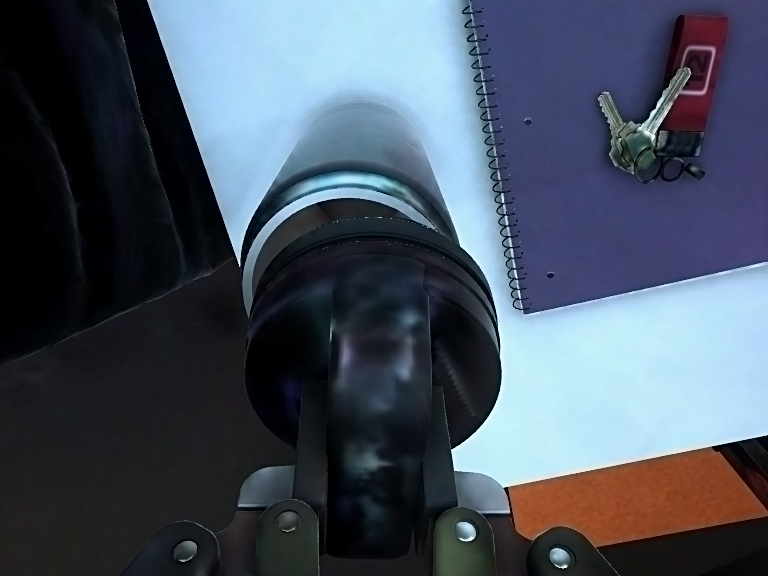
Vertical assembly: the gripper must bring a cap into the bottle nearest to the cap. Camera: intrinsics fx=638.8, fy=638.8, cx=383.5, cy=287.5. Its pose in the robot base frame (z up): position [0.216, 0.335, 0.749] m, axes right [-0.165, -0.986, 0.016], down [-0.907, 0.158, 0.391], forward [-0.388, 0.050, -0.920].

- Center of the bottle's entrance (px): [350, 292]
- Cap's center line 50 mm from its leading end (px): [372, 420]
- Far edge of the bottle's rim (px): [347, 378]
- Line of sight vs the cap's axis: 37.6 degrees
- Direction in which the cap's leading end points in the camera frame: [-0.01, -0.59, 0.81]
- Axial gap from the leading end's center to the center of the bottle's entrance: 17.7 mm
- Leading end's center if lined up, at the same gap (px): [348, 314]
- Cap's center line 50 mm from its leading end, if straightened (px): [374, 386]
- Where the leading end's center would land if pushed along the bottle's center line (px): [373, 285]

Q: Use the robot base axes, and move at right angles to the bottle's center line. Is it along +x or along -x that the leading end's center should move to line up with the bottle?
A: -x

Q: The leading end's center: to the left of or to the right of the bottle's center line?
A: Right

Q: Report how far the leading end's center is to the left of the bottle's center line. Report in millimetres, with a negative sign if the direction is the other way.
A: -8.4

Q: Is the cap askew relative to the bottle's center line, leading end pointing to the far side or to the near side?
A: Near side

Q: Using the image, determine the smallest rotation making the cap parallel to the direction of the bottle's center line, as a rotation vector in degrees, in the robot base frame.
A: [3, 13, 0]

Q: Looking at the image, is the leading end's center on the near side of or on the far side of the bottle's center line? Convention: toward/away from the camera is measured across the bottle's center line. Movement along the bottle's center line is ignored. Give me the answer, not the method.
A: Near side

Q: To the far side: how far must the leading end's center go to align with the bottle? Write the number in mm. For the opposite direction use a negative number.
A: +3.3

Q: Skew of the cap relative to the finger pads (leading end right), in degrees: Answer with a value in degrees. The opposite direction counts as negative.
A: +0.8
